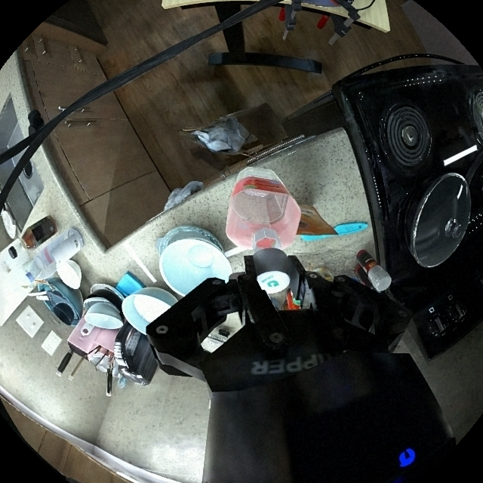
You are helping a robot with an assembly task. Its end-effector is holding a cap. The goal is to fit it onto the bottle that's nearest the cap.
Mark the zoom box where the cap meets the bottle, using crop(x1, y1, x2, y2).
crop(220, 200, 320, 300)
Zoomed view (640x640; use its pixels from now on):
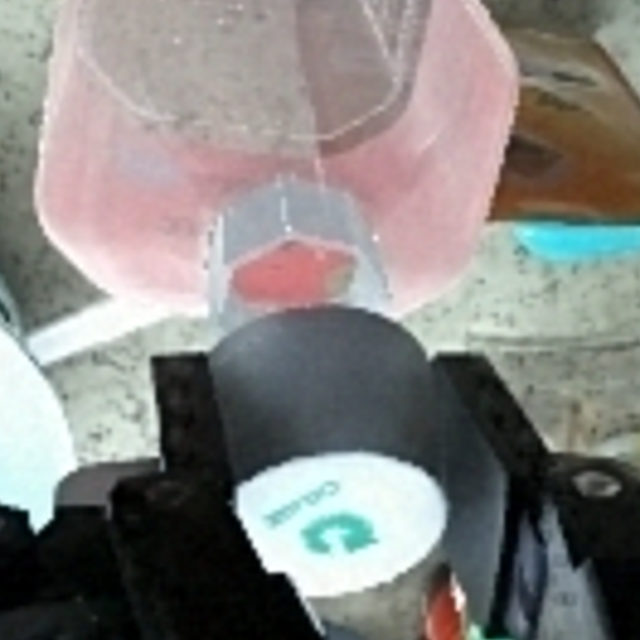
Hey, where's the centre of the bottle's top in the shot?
(299, 313)
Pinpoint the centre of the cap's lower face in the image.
(311, 392)
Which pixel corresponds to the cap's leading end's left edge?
(189, 410)
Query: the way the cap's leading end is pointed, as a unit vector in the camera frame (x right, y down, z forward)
[-0.01, -0.65, 0.76]
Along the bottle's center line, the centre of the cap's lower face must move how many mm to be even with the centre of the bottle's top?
20.8 mm
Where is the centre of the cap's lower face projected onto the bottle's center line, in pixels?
(310, 391)
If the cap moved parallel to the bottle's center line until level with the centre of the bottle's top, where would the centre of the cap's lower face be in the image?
(300, 314)
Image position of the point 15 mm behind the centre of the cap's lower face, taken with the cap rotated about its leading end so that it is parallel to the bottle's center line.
(320, 458)
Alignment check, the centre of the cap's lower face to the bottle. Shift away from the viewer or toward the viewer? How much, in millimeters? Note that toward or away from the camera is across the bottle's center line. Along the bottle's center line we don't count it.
0.3 mm toward
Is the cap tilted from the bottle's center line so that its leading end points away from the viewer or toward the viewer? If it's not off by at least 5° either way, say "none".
Toward
